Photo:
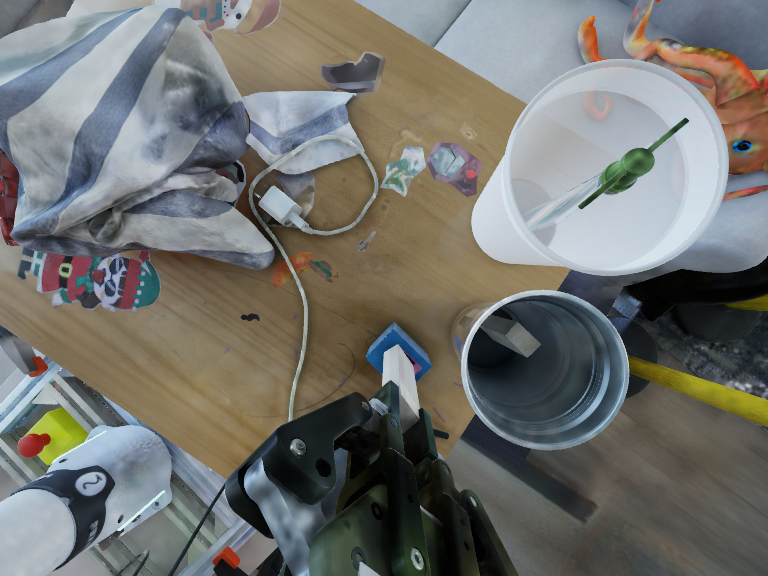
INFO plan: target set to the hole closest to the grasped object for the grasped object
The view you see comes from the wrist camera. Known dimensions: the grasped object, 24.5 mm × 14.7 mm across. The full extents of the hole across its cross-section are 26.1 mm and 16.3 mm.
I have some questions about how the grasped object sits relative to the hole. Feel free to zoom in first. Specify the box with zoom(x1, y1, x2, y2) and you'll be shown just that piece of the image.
zoom(350, 310, 480, 440)
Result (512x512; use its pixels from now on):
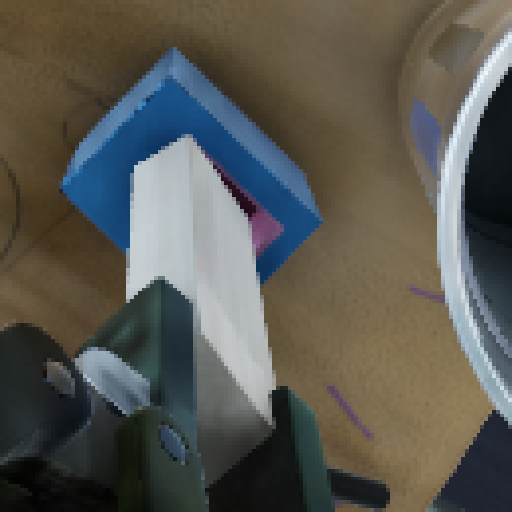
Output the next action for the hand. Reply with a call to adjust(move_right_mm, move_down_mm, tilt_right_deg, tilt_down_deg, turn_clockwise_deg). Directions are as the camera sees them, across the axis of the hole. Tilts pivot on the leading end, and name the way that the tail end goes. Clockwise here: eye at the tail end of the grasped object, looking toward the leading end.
adjust(4.3, 5.2, -2, -12, -13)
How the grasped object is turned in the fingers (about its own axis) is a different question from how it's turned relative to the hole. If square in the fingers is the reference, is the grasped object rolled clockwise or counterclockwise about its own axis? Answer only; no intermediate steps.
clockwise
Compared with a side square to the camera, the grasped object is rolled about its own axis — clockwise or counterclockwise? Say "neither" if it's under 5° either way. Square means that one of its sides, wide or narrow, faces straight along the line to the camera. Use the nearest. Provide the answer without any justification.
counterclockwise
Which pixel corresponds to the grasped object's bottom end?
[191, 193]
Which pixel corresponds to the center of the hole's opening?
[210, 212]
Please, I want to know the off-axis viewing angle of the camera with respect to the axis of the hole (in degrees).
15°
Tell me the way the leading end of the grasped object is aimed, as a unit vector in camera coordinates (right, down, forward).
[0.02, -0.22, 0.98]
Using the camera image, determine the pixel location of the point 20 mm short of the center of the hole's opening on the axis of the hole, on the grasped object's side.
[211, 239]
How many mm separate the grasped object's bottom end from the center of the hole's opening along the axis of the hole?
Unclear at this size: probably 0 to 13 mm. A closer look would help.
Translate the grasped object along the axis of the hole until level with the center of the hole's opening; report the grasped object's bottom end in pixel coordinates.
[191, 188]
